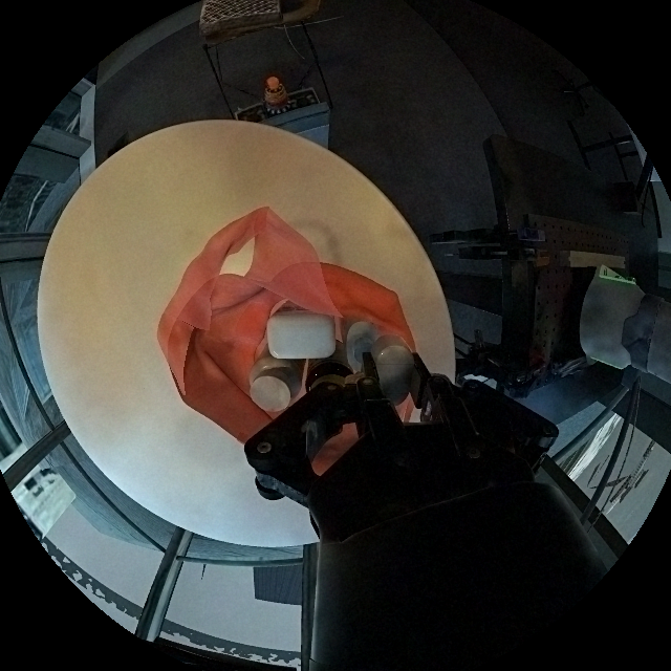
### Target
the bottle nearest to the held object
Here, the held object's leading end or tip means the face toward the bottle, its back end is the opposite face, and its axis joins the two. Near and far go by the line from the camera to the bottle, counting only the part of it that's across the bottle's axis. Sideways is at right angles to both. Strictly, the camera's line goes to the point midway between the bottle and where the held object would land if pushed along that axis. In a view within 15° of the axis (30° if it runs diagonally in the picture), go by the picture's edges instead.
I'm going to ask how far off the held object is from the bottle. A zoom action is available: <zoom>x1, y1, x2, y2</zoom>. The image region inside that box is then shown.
<zoom>320, 320, 430, 430</zoom>
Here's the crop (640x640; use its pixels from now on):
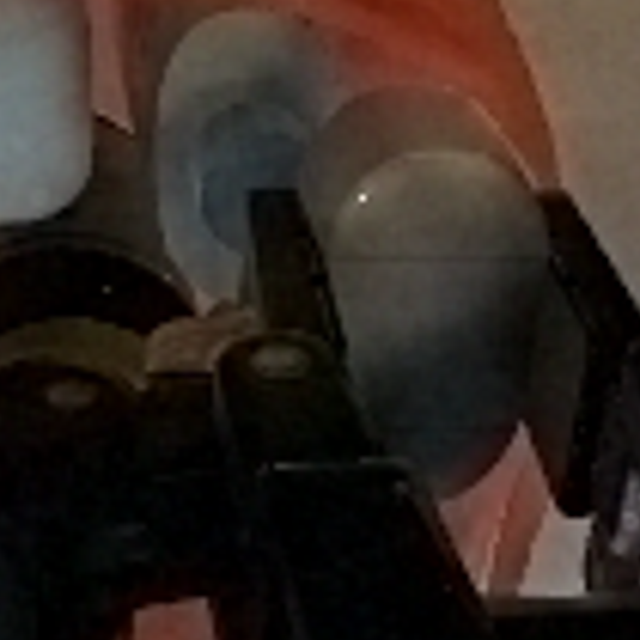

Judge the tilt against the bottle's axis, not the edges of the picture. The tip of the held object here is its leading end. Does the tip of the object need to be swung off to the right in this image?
No.

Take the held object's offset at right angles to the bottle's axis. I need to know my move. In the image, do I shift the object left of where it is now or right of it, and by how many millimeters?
Left of it, 11 mm

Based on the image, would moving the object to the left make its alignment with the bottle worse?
No
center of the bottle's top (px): (266, 196)
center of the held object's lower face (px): (396, 260)
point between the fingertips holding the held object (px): (400, 265)
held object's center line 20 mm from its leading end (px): (425, 343)
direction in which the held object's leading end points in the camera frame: [0.03, -0.34, 0.94]
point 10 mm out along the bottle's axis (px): (279, 224)
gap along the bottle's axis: 24 mm
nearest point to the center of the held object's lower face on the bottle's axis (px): (299, 270)
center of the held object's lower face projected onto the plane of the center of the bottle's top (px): (353, 188)
